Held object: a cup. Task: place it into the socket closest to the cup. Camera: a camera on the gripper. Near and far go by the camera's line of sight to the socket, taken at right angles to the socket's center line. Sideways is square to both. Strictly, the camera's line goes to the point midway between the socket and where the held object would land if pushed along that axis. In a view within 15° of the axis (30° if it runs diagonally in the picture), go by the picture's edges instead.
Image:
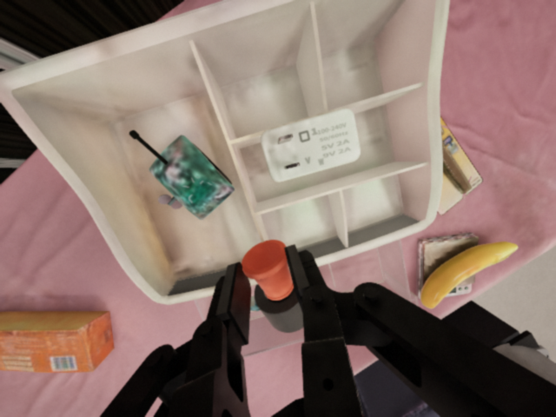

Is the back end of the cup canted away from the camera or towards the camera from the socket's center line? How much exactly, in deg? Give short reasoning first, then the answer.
If it were straight, the cup would be seen about 39° from end-on
It's seen about 45° from end-on
Its back end leans 45 - 39 = 6° away from the camera, so its leading end points towards the camera
Final answer: 6° away

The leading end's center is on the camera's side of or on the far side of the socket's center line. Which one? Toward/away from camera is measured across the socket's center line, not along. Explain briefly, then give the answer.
Leading end at [279, 287], socket at [279, 286]
Gap along the axis ≈ 19.6 mm
Pushed straight in, it lands at [288, 302]
Its miss has a component of 18.8 px towards the camera
Scale that way ≈ 1.11 px/mm
Offset = 18.8 / 1.11 = 16.9 mm
Final answer: camera's side
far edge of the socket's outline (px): [273, 274]
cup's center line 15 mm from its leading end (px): [271, 271]
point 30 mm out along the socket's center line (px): [265, 261]
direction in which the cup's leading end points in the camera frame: [0.34, 0.83, 0.43]
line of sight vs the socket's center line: 40°
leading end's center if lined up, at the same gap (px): [270, 270]
